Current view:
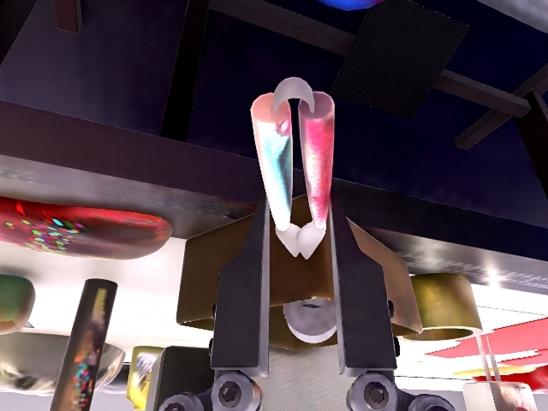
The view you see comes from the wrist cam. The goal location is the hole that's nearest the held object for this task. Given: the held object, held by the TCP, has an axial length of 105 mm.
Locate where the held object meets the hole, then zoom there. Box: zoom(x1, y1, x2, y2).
zoom(250, 200, 390, 340)
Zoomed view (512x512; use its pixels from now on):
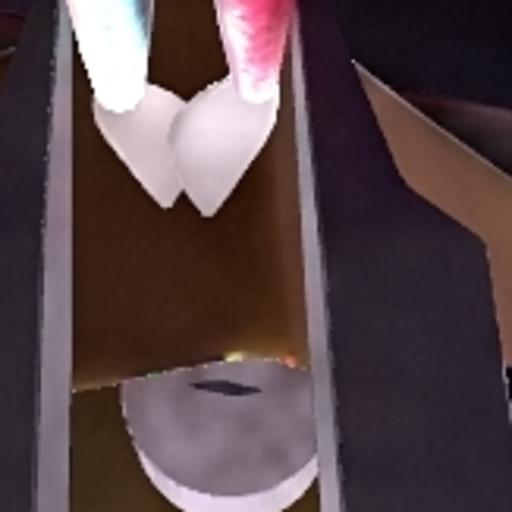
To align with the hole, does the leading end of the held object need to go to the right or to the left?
right
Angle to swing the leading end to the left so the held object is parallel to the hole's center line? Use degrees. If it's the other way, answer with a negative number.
-1
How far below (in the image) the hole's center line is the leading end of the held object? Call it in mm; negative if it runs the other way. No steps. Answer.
0
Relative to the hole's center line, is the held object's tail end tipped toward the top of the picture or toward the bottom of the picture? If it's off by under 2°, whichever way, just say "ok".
ok
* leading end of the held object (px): (187, 211)
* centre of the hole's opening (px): (226, 388)
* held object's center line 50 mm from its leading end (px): (172, 15)
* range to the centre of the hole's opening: 26.4 cm
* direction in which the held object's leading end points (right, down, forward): [0.09, 0.51, 0.85]
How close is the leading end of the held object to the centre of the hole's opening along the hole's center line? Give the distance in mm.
Can't tell exactly when looking along the axis: probably 80 to 108 mm. A look from the side would help.
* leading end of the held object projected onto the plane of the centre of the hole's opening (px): (213, 390)
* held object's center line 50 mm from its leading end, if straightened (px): (159, 23)
